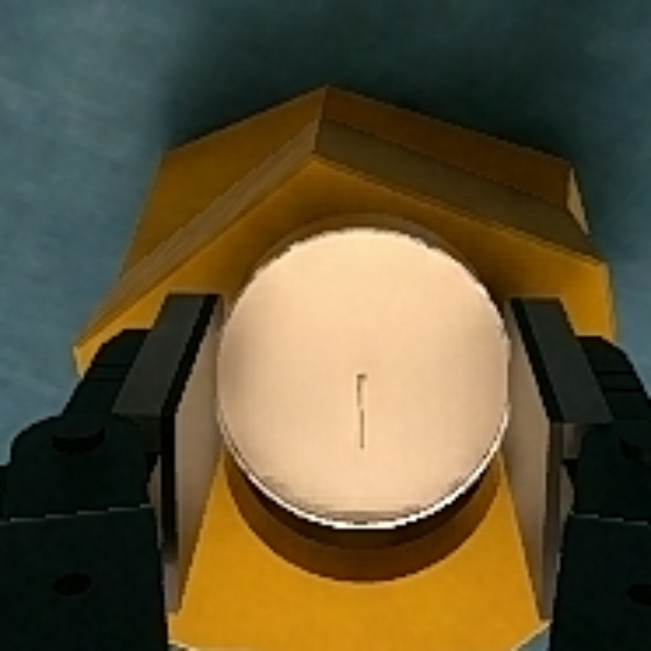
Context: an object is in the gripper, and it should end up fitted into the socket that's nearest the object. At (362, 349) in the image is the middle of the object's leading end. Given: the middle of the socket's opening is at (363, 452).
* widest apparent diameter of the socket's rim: 281 px
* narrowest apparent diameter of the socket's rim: 264 px
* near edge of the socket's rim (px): (363, 317)
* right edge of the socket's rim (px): (504, 453)
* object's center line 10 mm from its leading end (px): (362, 368)
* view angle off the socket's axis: 26°
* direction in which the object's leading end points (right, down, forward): [0.01, -0.02, 1.00]
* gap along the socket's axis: 4.6 mm
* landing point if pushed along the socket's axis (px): (363, 337)
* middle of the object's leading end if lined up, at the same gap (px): (363, 467)
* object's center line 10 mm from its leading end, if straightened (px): (362, 377)
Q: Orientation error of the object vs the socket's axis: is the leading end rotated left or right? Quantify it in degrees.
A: 0°
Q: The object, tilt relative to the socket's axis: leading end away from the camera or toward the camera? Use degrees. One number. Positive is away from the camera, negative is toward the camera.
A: 7
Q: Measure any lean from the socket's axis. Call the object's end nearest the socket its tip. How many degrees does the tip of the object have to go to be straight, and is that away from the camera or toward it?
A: 7°, toward the camera
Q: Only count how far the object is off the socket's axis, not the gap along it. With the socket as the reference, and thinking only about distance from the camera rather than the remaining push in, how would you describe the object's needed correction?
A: Further from the camera
